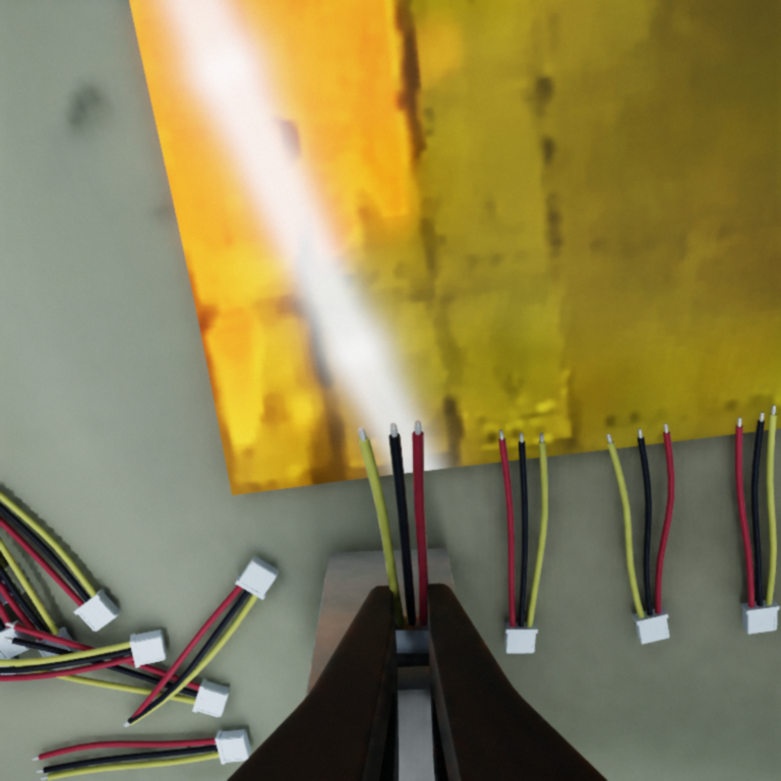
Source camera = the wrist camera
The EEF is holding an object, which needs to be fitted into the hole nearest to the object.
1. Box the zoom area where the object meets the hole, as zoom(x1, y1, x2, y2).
zoom(300, 500, 580, 780)
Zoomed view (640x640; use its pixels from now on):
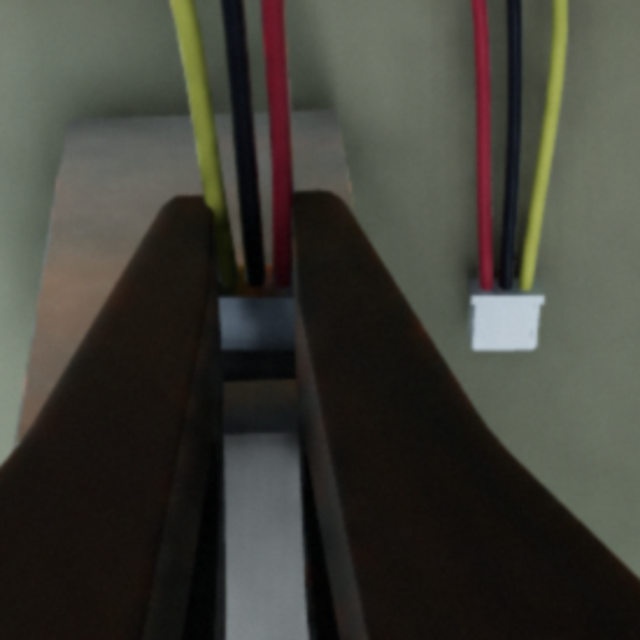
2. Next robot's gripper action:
Tilt the object's rear end 22 deg away from the camera, pivoting on its leading end. Turn it 4 deg counterclockwise, as seen from its rear end. Shift the object 1.9 mm away from the camera. Then slide it straight in.
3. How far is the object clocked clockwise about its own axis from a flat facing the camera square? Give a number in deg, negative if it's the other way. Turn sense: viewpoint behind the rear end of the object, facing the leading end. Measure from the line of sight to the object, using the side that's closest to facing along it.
3
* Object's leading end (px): (258, 336)
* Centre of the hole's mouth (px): (260, 360)
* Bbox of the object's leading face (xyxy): [212, 318, 303, 354]
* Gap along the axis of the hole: 3.2 mm
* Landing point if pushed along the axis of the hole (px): (259, 376)
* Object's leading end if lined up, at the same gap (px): (259, 320)
